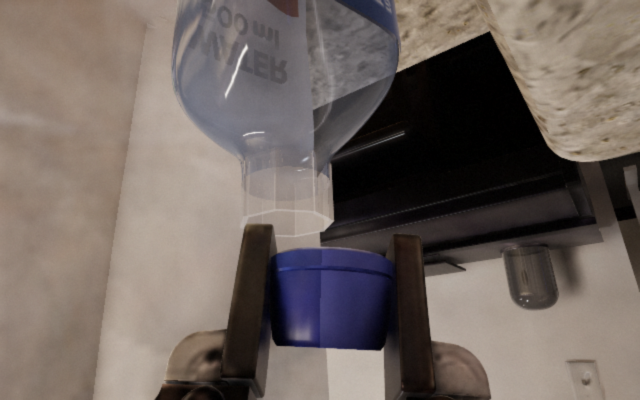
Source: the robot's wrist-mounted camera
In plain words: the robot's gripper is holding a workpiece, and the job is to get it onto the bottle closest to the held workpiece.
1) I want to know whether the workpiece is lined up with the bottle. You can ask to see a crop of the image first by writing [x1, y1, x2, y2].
[170, 50, 490, 370]
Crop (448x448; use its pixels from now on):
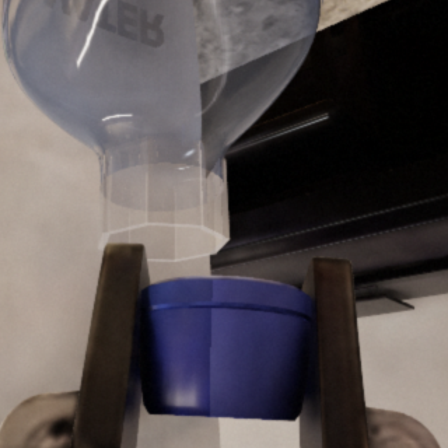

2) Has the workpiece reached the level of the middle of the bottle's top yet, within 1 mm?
No

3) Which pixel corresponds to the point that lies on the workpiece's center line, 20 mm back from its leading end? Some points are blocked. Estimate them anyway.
[221, 408]

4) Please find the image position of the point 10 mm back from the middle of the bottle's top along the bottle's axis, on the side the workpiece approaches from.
[163, 294]

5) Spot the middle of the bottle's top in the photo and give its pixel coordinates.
[163, 244]

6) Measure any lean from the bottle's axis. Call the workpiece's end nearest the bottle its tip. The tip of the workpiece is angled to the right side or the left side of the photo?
It is angled to the right side.

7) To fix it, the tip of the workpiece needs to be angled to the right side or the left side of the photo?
It needs to be angled to the left side.

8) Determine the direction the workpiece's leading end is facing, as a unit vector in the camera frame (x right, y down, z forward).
[0.05, -0.94, 0.34]

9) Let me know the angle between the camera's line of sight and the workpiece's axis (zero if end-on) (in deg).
78°

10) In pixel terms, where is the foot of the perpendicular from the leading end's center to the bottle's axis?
[163, 299]

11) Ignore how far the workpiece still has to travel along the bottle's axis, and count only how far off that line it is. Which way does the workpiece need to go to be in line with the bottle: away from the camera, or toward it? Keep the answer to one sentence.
It needs to go away from the camera.

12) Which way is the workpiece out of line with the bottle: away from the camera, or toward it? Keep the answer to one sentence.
It is out of line toward the camera.

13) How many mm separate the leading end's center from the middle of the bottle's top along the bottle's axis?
11.0 mm

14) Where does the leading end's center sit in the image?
[225, 294]

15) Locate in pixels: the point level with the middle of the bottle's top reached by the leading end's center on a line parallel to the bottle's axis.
[223, 237]
